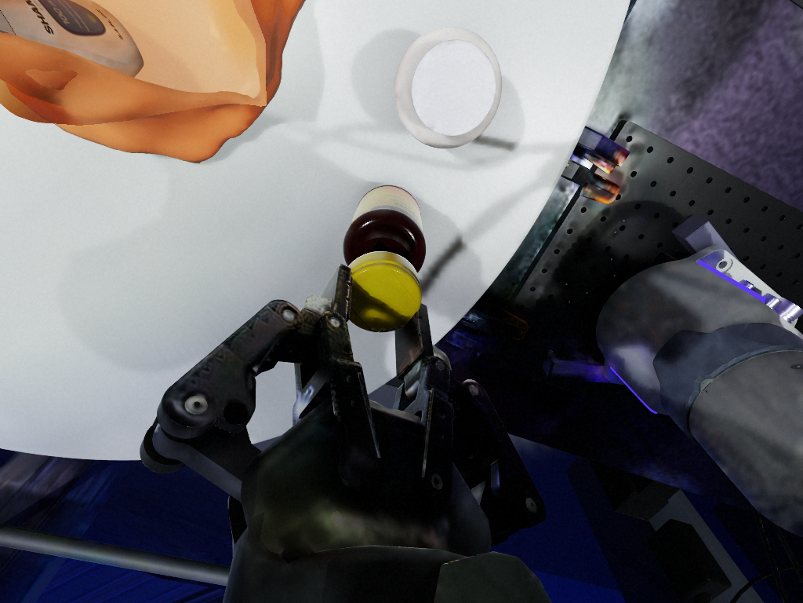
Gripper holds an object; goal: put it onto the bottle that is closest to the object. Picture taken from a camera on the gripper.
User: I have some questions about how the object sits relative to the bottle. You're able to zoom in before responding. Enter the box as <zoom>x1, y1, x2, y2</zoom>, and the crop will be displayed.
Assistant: <zoom>290, 150, 450, 310</zoom>
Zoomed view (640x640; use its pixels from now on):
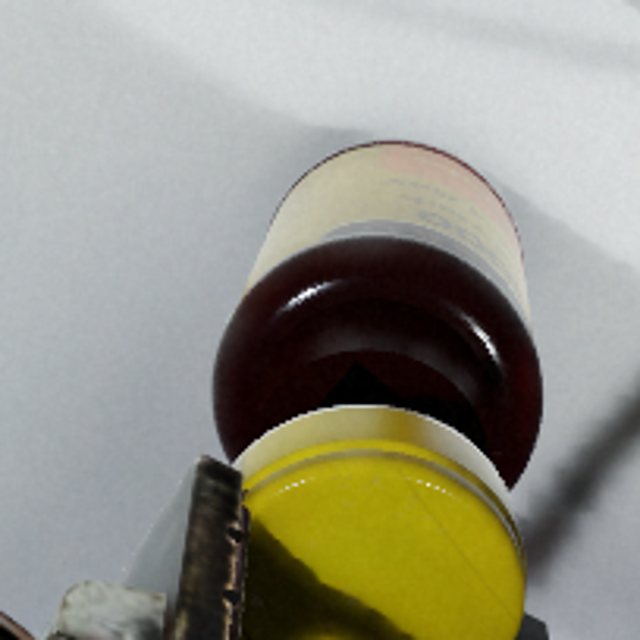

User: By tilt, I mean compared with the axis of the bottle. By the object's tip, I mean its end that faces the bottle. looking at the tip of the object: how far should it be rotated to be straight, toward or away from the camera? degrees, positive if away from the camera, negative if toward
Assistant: +7°

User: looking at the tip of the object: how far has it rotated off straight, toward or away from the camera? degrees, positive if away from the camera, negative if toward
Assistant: -7°

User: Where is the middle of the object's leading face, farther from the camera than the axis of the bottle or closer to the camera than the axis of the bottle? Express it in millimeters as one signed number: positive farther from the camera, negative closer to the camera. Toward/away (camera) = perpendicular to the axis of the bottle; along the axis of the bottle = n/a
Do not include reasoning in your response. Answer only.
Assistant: 5
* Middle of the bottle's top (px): (369, 465)
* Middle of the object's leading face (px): (363, 542)
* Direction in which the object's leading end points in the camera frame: [-0.06, -0.56, 0.83]
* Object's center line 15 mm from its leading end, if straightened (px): (356, 594)
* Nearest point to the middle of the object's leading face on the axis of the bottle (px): (364, 503)
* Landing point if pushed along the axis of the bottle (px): (367, 503)
